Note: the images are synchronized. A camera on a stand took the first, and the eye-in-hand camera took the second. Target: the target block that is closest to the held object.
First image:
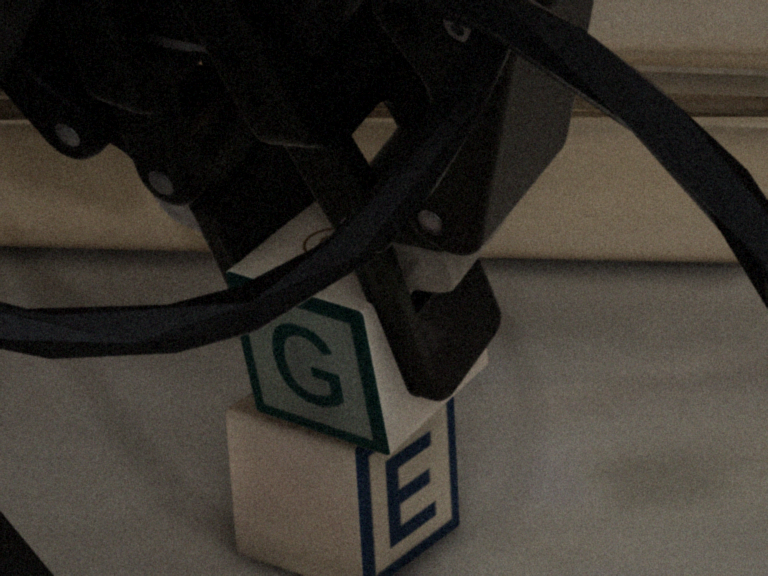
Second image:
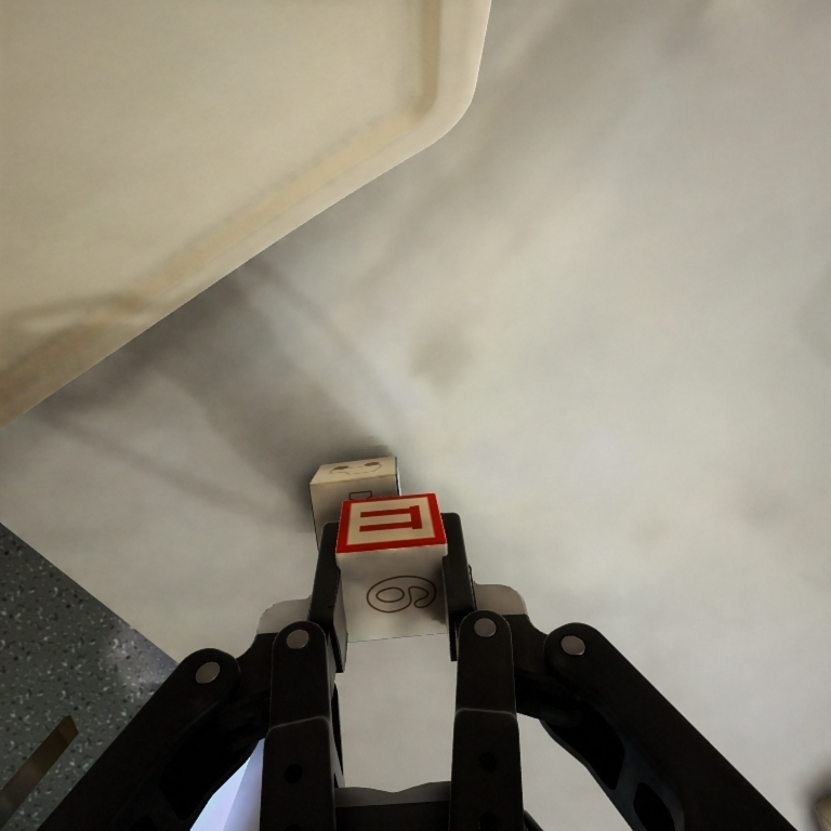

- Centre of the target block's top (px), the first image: x=339, y=394
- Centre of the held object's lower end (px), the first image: x=373, y=388
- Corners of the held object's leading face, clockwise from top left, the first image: x=254, y=412, x=358, y=322, x=491, y=363, x=389, y=458
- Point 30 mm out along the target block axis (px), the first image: x=329, y=241
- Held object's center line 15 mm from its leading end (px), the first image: x=359, y=318
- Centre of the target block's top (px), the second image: x=358, y=521
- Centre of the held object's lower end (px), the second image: x=392, y=536
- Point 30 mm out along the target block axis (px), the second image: x=350, y=557
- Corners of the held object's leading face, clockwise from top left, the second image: x=342, y=499, x=435, y=491, x=440, y=571, x=351, y=579
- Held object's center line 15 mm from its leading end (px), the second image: x=393, y=563
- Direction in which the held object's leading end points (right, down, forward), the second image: [-0.07, -0.31, 0.95]
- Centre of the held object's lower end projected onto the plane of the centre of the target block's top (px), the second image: x=392, y=530
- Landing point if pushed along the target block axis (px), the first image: x=375, y=418
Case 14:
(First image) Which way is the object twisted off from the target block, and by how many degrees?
Clockwise, 3°
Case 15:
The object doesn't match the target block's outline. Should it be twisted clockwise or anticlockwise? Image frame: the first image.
anticlockwise
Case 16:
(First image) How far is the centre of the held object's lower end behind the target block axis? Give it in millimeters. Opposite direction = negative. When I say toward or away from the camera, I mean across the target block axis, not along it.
-10
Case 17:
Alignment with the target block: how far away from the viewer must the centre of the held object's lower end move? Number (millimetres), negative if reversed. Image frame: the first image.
10
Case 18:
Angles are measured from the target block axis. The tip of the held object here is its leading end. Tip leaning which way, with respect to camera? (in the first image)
Away from the camera.
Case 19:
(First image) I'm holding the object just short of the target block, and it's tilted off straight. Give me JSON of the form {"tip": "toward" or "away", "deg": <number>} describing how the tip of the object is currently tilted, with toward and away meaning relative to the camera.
{"tip": "away", "deg": 9}
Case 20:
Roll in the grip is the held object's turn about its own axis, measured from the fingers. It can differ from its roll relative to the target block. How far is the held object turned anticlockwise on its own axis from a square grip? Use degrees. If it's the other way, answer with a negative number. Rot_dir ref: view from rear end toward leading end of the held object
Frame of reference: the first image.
0
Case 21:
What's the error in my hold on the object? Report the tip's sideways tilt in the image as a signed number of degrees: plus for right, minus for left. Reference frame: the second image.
-3°
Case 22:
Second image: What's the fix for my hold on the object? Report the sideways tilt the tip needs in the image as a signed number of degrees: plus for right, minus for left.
3°
